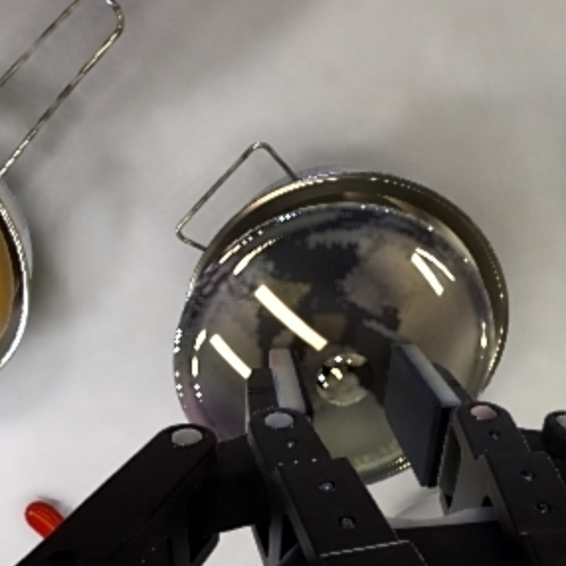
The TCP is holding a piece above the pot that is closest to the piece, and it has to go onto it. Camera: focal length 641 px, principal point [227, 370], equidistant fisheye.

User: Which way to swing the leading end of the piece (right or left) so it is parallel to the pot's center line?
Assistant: Right
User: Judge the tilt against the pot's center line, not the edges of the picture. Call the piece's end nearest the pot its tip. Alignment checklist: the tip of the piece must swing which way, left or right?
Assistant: right
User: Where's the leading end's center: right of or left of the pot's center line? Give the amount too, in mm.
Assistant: 4.4 mm left
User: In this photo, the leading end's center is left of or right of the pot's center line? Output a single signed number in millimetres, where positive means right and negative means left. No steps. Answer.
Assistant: -4.4
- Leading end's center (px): [339, 363]
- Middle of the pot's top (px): [349, 334]
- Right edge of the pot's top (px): [510, 306]
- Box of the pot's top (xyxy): [183, 171, 508, 462]
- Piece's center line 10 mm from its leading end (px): [346, 381]
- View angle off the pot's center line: 28.9 deg
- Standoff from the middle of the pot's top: 14.3 mm
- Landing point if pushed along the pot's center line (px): [335, 338]
